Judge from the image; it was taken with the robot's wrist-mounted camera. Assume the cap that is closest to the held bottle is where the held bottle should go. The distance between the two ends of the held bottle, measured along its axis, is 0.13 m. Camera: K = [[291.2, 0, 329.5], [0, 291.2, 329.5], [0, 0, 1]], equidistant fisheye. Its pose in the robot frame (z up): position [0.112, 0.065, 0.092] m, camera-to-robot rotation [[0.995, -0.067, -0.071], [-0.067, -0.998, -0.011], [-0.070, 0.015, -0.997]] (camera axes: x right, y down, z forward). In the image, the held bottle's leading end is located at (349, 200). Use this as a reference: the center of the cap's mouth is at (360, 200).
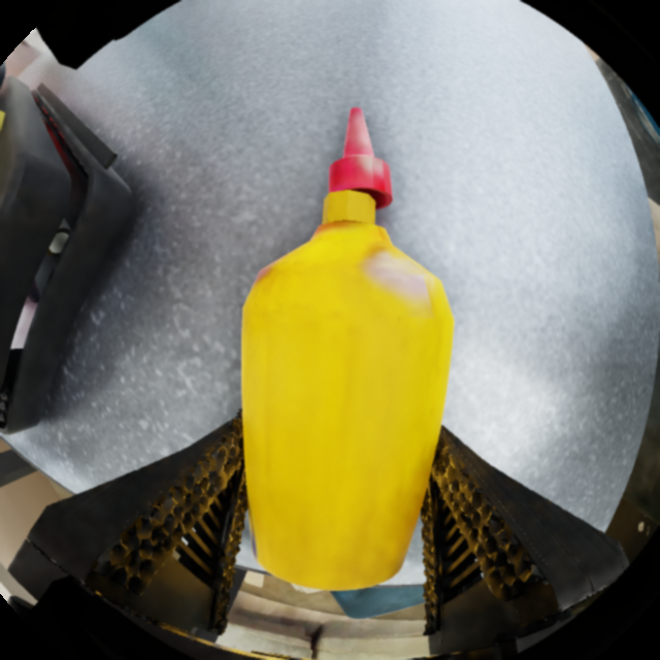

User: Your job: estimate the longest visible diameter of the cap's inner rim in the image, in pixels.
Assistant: 54 px
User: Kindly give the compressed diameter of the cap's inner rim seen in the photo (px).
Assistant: 22 px
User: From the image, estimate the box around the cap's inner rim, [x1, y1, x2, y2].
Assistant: [333, 188, 387, 210]
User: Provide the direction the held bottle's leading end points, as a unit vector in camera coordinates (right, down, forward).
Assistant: [0.07, -1.00, -0.05]
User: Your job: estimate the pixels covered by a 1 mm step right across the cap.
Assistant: 3.2
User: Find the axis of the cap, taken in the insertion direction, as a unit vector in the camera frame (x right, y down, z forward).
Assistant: [0.01, -1.00, -0.02]
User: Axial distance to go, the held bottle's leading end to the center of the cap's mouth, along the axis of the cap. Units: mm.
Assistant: 1.4 mm
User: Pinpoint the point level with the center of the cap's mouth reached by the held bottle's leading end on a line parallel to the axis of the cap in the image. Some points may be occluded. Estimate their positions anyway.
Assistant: (349, 196)
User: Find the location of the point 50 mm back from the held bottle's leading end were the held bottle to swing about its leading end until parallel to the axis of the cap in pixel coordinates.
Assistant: (348, 370)
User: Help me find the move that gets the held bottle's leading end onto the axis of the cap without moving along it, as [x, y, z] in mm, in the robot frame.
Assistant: [3.4, -0.3, -3.0]
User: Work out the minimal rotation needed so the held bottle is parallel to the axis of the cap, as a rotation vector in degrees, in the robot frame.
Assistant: [-1, 0, 3]
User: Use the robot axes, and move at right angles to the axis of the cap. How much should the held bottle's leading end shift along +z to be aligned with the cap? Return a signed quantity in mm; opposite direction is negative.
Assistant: -3.0
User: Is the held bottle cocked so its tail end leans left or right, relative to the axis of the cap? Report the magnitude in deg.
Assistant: Left, 3 degrees
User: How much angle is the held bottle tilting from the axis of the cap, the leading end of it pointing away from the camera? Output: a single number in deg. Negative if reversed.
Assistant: -1
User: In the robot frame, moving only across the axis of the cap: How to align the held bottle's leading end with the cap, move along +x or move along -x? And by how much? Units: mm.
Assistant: +x, 3.4 mm
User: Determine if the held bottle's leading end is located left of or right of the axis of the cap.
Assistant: Left
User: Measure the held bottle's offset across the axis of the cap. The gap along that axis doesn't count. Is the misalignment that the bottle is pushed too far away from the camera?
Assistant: No
